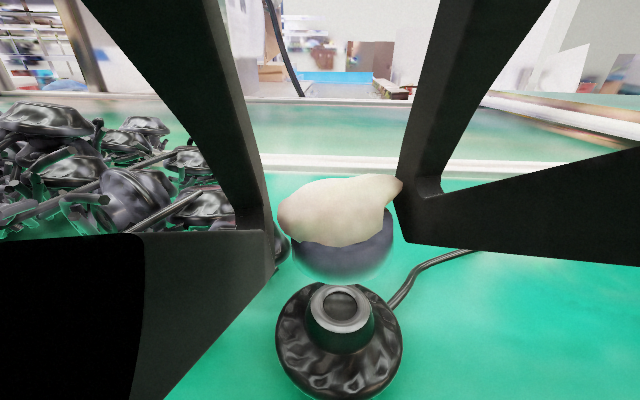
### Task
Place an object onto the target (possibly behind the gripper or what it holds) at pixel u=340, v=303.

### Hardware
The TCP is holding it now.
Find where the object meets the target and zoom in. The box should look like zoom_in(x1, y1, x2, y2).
zoom_in(220, 120, 480, 380)
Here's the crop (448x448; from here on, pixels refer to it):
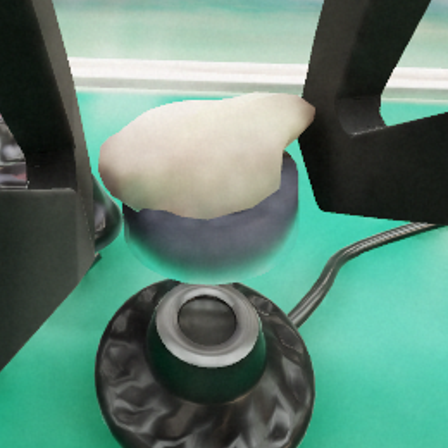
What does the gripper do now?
Swing the object's top 6° right and 3° to the near side, pivoting on its bottom. Move the object 1.9 mm to the far side. Then guide it straight on.
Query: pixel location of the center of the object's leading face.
[209, 221]
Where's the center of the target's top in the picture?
[207, 316]
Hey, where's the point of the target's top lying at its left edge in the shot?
[154, 310]
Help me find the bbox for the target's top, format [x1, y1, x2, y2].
[154, 275, 260, 367]
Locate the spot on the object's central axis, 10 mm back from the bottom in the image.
[207, 161]
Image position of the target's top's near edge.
[203, 366]
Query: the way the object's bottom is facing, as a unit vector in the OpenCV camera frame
[0.07, 0.90, 0.44]
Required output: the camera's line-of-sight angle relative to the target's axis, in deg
39
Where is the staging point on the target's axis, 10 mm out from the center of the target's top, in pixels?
[210, 275]
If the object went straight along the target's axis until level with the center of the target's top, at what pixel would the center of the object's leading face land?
[201, 325]
